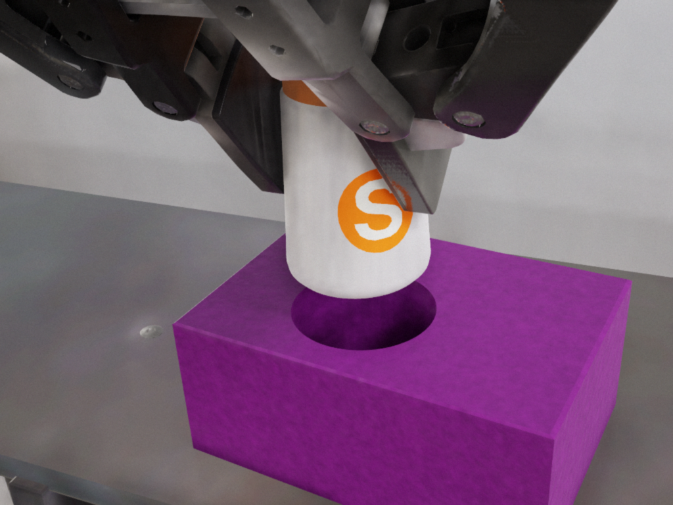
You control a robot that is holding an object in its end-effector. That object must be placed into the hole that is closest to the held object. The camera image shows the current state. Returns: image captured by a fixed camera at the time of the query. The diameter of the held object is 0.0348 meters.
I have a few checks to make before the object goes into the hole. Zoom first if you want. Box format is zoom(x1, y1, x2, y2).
zoom(150, 90, 530, 470)
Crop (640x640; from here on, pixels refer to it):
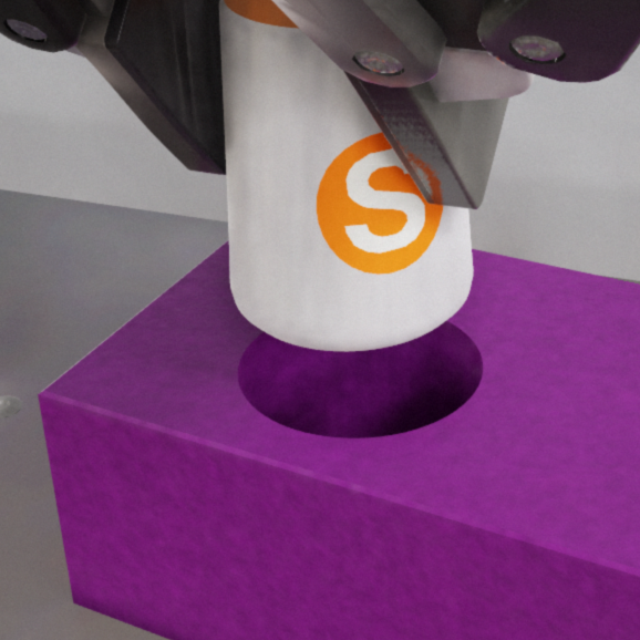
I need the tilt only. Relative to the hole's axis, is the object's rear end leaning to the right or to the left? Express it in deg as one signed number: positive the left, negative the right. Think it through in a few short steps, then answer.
Bottom at (352, 295)
30 mm back along its center line: (342, 103)
If it were straight, that would be at (344, 102)
The difference has a component of 1.9 px to the left
At about 7.43 px/mm, that's 1.9 / 7.43 = 0.3 mm
Its rear end leans asin(0.3 / 30) = 1° that way, so its bottom points to the right
Answer: 1
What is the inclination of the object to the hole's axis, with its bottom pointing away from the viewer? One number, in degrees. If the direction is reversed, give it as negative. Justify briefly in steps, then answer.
If it were straight, the object would be seen about 60° from end-on
It's seen about 59° from end-on
Its rear end leans 60 - 59 = 1° toward the viewer, so its bottom points away from the viewer
Answer: 1
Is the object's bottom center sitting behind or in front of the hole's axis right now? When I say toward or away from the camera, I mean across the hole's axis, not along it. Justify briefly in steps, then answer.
Bottom at (352, 295), hole at (359, 366)
Gap along the axis ≈ 9.3 mm
Pushed straight in, it lands at (354, 349)
Its miss has a component of 16.9 px away from the viewer
Scale that way ≈ 3.69 px/mm
Offset = 16.9 / 3.69 = 4.6 mm
Answer: Behind
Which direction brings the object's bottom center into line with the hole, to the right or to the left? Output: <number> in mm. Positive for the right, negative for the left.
0.6
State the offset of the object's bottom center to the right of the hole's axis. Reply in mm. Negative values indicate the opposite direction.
-0.6
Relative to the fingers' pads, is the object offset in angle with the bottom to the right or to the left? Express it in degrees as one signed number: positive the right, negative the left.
-1
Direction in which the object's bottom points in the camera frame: [0.06, 0.87, 0.50]
